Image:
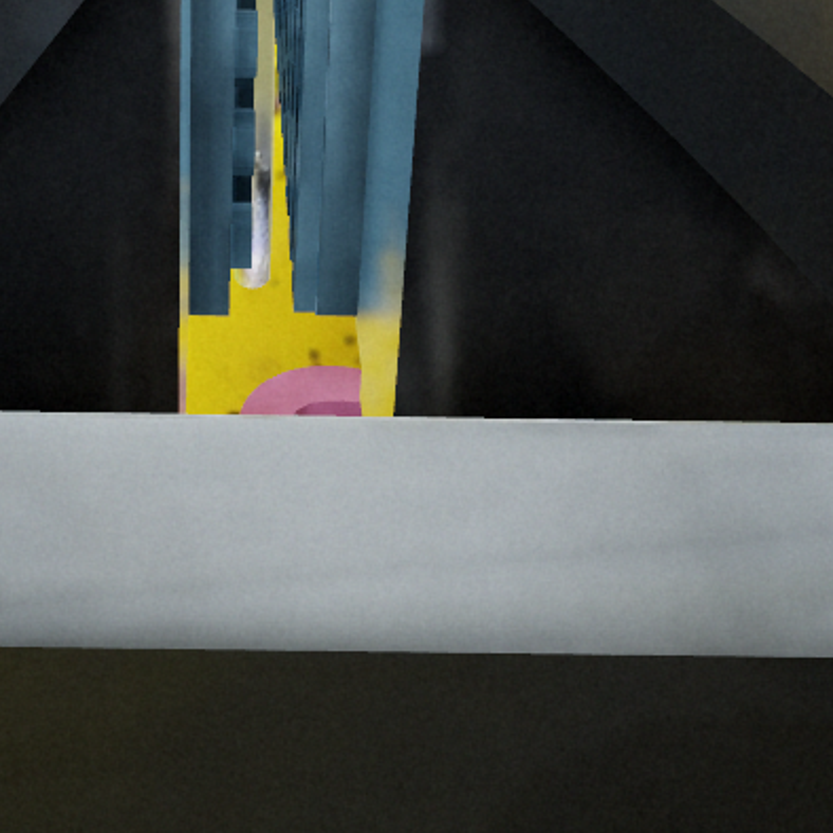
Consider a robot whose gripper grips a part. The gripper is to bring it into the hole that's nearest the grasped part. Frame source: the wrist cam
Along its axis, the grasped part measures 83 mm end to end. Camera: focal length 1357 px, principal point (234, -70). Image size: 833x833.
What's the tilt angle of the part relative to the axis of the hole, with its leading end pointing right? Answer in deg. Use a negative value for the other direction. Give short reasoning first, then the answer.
Leading end at (251, 281)
20 mm back along its center line: (259, 82)
If it were straight, that would be at (260, 86)
The difference has a component of 2.6 px left
At about 11.07 px/mm, that's 2.6 / 11.07 = 0.2 mm
Its tail end leans asin(0.2 / 20) = 1° that way, so its leading end points right
=> 1
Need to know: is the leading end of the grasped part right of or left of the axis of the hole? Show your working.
Leading end at (251, 281), hole at (338, 426)
Gap along the axis ≈ 12.6 mm
Pushed straight in, it lands at (246, 394)
Its miss has a component of 94.4 px left
Scale that way ≈ 10.47 px/mm
Offset = 94.4 / 10.47 = 9.0 mm
=> Left
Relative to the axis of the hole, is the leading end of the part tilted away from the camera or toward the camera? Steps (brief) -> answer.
If it were straight, the part would be seen about 58° from end-on
It's seen about 61° from end-on
Its tail end leans 61 - 58 = 3° away from the camera, so its leading end points toward the camera
=> Toward
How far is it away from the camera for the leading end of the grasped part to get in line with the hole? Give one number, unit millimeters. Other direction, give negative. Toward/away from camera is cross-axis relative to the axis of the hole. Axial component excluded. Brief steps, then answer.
Leading end at (251, 281), hole at (338, 426)
Gap along the axis ≈ 12.6 mm
Pushed straight in, it lands at (246, 394)
Its miss has a component of 24.8 px away from the camera
Scale that way ≈ 6.66 px/mm
Offset = 24.8 / 6.66 = 3.7 mm
=> -3.7
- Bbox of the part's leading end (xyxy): [234, 272, 269, 290]
